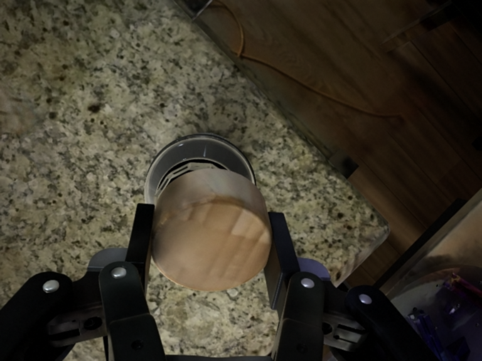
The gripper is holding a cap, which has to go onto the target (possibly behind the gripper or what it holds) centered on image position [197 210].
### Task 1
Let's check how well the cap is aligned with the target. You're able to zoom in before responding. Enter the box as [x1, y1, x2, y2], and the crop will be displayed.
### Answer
[100, 70, 330, 300]
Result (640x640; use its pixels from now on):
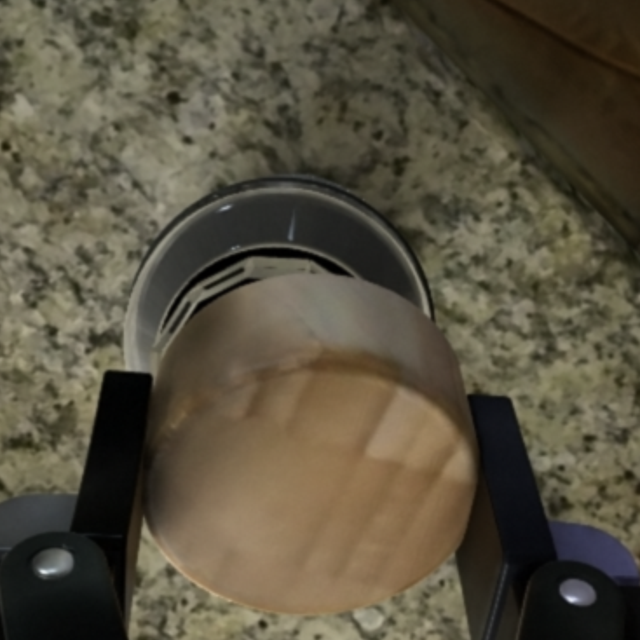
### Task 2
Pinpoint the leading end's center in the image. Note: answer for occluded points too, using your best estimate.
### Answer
(310, 403)
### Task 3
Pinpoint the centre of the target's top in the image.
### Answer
(271, 389)
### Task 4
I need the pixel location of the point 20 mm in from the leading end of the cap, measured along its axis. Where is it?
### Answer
(312, 487)
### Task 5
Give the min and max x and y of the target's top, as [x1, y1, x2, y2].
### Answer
[147, 266, 393, 506]
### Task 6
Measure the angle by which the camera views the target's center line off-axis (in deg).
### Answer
12 deg
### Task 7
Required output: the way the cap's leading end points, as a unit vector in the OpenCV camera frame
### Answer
[-0.08, -0.54, 0.84]
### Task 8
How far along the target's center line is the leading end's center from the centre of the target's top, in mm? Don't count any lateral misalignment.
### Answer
Can't tell exactly from nearly end-on: roughly 9 to 30 mm. A side view would settle it.
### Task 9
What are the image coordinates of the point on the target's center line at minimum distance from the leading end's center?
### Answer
(267, 408)
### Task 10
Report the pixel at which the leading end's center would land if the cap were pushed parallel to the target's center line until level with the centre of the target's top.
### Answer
(310, 384)
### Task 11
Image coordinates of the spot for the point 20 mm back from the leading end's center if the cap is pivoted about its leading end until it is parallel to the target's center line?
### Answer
(310, 432)
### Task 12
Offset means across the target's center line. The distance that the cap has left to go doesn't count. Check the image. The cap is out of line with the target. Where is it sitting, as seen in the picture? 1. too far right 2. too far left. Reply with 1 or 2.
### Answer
1
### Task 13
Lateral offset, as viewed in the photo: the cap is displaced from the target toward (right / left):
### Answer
Right
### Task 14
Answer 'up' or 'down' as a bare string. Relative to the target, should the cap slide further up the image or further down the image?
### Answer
down
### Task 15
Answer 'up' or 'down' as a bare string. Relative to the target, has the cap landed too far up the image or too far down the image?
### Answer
up
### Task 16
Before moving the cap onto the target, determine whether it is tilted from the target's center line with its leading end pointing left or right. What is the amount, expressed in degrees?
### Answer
left, 1 deg
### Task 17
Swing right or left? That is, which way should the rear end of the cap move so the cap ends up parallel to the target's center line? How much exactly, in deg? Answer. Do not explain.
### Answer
left, 1 deg
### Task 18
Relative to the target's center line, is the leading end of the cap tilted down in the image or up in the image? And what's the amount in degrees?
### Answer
up, 25 deg
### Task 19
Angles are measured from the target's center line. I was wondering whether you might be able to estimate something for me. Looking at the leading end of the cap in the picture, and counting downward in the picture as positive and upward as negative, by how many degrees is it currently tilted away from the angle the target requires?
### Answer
-25°
